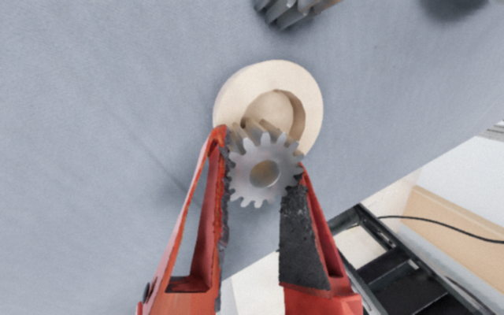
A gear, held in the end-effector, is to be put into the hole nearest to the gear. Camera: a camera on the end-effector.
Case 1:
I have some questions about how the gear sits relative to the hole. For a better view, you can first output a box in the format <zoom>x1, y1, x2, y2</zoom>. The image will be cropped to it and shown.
<zoom>150, 80, 370, 300</zoom>
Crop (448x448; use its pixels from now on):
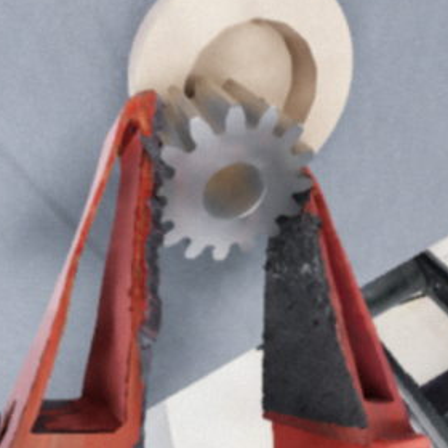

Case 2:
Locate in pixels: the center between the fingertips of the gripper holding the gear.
(218, 140)

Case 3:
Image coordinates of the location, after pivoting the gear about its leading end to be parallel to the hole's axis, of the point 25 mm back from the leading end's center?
(236, 191)

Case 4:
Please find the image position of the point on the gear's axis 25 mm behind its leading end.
(234, 192)

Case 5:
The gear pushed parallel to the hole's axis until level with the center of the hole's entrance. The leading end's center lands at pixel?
(201, 141)

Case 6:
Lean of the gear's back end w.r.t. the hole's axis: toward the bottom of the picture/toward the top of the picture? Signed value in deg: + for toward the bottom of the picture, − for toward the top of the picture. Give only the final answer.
0

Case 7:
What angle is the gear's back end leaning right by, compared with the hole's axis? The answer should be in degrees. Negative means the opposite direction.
-1

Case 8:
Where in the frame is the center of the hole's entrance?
(253, 98)

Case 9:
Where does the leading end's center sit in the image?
(204, 146)

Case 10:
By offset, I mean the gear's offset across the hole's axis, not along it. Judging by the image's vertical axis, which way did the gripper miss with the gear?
Down

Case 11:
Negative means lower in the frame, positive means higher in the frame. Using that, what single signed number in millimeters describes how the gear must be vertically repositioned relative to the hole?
+12.1 mm

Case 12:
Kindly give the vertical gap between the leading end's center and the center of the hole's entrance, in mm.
3.8 mm
